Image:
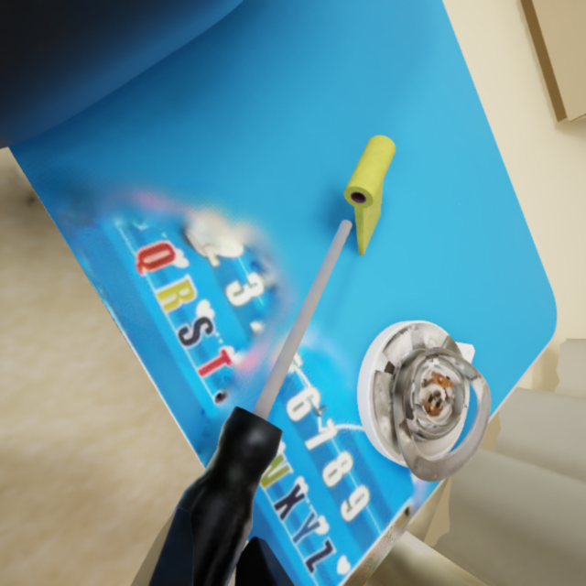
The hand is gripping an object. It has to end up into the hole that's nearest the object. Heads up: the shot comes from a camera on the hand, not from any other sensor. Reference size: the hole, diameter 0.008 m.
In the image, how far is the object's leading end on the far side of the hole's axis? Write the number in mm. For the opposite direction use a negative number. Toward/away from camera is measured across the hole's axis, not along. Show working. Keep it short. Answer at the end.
Leading end at (346, 223), hole at (358, 197)
Gap along the axis ≈ 22.3 mm
Pushed straight in, it lands at (361, 191)
Its miss has a component of 6.5 px towards the camera
Scale that way ≈ 1.18 px/mm
Offset = 6.5 / 1.18 = 5.5 mm
=> -5.5

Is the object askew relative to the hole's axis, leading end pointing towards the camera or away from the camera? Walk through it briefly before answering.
Leading end at (346, 223)
50 mm back along its center line: (313, 299)
If it were straight, that would be at (309, 305)
The difference has a component of 5.4 px towards the camera
At about 0.66 px/mm, that's 5.4 / 0.66 = 8.2 mm
Its back end leans asin(8.2 / 50) = 9° that way, so its leading end points away from the camera
=> away
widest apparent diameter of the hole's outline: 14 px
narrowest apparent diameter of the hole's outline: 9 px
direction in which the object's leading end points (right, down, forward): [0.39, -0.80, 0.46]
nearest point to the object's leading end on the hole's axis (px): (344, 228)
